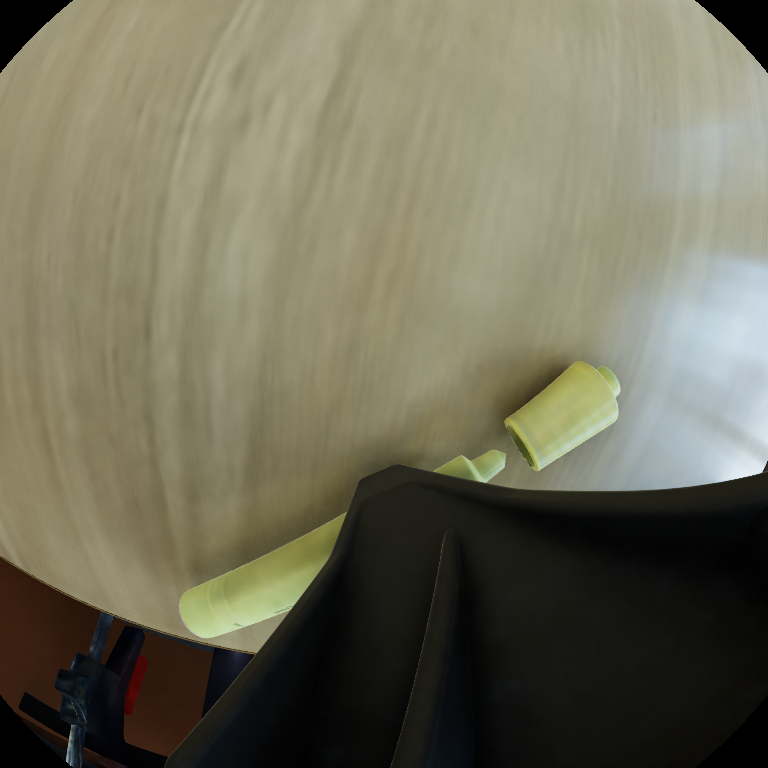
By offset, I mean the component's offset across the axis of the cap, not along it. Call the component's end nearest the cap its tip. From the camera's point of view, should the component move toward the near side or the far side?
Toward the far side.
